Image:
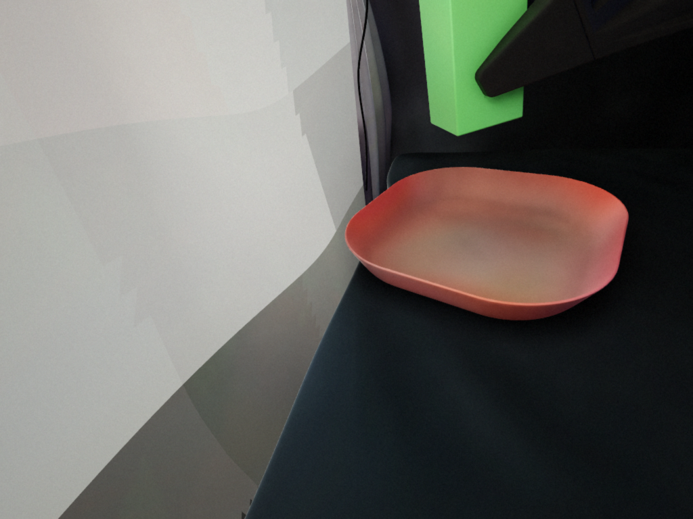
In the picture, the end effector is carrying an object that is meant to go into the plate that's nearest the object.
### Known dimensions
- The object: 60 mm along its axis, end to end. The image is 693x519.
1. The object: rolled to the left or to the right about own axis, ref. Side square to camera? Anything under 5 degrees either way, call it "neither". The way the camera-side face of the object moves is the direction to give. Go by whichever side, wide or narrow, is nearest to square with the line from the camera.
right
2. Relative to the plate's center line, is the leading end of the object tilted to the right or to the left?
right
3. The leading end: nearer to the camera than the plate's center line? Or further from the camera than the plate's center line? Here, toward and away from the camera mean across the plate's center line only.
nearer
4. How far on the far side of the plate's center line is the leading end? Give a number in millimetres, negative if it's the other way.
-16.3
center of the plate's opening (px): [477, 214]
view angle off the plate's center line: 62 degrees
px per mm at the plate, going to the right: 1.9
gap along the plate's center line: 55.5 mm
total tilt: 6 degrees
